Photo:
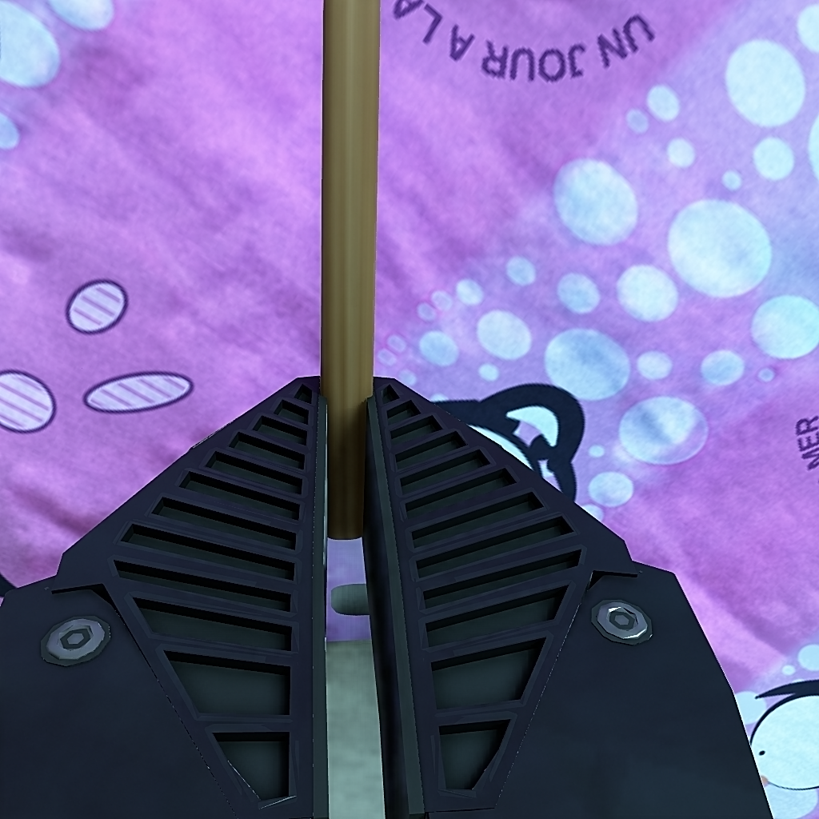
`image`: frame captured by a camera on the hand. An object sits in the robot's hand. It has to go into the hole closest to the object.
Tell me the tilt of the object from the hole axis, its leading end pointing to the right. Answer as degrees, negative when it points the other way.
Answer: 0

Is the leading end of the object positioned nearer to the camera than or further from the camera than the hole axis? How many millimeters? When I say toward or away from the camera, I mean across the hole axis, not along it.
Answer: 0 mm

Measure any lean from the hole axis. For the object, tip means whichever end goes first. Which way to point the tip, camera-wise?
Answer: Toward the camera.

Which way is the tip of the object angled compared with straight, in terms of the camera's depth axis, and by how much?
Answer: Away from the camera, 6°

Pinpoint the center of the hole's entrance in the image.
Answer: [362, 599]

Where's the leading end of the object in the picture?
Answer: [344, 533]

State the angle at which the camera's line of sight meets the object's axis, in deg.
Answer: 50 degrees

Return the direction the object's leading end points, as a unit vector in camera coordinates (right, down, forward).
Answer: [-0.05, 0.86, 0.51]

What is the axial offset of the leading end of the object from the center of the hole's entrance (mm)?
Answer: 13 mm

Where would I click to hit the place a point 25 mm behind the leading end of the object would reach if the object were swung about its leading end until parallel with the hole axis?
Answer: [345, 387]

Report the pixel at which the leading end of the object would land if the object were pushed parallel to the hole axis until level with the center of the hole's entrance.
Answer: [344, 597]
